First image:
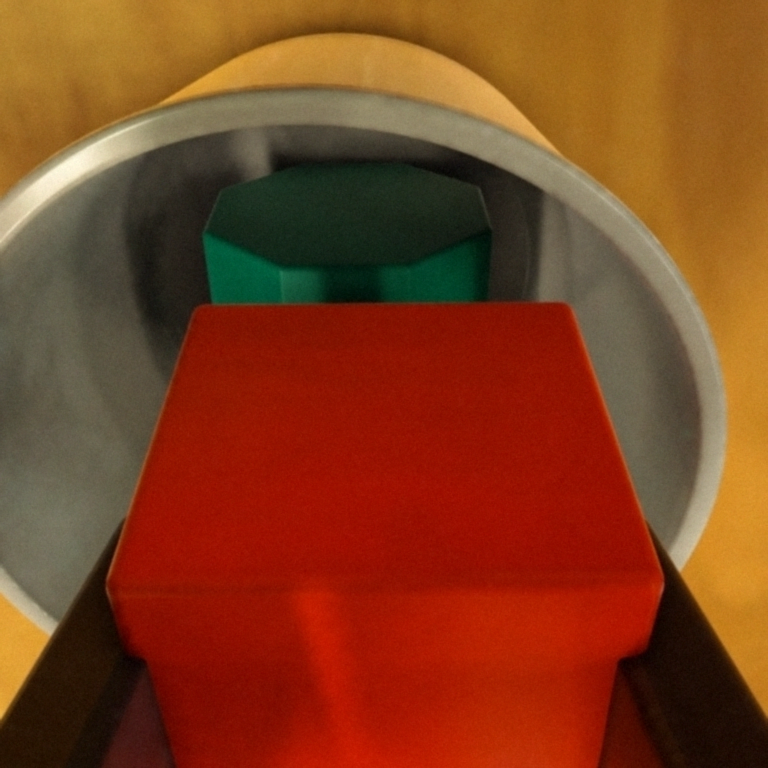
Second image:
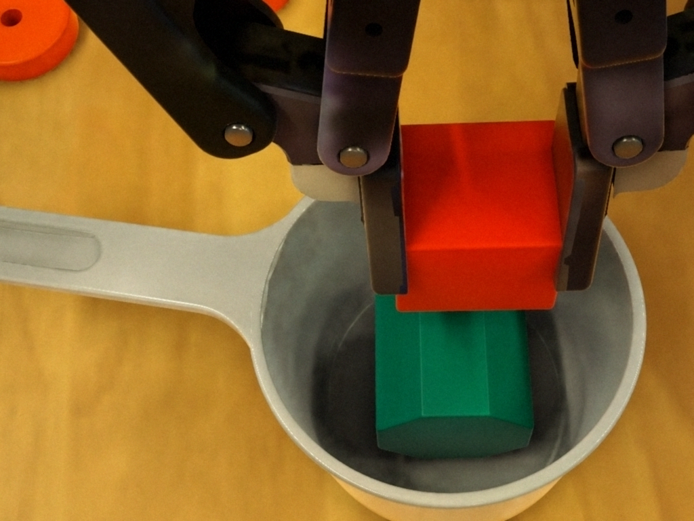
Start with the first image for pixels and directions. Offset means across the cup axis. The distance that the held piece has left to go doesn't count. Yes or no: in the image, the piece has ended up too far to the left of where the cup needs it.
No
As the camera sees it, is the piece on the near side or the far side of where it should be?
the near side
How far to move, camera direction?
12 mm away from the camera.
